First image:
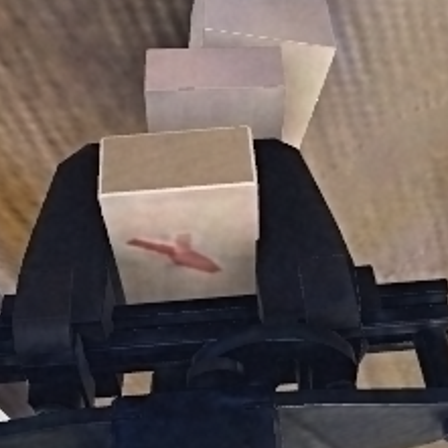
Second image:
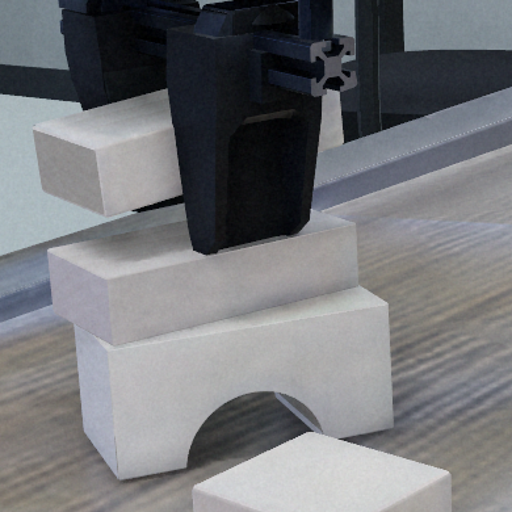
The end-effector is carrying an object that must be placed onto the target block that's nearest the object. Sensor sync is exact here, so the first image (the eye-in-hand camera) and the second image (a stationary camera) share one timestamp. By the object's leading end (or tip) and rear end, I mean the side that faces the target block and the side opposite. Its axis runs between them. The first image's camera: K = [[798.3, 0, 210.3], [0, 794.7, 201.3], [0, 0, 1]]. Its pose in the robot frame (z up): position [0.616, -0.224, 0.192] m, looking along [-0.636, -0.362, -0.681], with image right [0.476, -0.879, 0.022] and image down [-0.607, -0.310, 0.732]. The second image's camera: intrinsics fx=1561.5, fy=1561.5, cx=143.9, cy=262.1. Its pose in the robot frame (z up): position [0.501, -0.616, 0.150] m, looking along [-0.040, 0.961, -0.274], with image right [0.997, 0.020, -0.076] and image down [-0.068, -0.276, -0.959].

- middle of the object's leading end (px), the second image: (194, 168)
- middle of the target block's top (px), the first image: (216, 189)
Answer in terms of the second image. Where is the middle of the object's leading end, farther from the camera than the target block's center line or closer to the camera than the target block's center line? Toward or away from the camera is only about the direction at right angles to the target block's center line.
farther
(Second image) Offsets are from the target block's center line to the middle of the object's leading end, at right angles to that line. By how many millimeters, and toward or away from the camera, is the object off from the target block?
7.1 mm away from the camera.
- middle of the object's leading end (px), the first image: (188, 224)
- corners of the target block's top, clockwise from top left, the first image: (142, 89), (288, 85), (274, 268), (159, 271)
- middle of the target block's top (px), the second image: (201, 235)
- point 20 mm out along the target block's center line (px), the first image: (218, 256)
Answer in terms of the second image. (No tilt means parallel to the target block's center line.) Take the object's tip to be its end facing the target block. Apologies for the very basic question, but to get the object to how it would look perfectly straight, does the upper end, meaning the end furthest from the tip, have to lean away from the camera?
Yes
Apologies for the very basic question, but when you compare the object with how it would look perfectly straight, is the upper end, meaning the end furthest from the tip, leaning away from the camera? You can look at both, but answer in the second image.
No
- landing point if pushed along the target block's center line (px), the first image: (188, 182)
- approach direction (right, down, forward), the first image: [-0.02, -0.73, 0.68]
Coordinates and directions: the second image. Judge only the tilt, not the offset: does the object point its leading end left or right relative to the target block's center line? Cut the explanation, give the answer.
right
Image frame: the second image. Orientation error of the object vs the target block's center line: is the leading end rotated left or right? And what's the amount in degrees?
right, 3°
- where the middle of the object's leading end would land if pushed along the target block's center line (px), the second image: (198, 227)
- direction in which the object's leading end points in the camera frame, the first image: [-0.06, -0.78, 0.62]
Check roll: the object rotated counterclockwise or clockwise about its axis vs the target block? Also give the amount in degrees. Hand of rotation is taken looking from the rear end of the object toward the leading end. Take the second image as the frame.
counterclockwise, 3°
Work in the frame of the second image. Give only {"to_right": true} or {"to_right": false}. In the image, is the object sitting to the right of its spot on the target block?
{"to_right": false}
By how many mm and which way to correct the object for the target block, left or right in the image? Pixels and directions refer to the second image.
0.6 mm right
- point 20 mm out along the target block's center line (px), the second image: (195, 144)
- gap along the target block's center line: 0.0132 m
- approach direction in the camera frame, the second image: [0.08, 0.96, 0.27]
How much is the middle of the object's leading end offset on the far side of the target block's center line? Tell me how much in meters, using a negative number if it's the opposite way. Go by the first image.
-0.0028
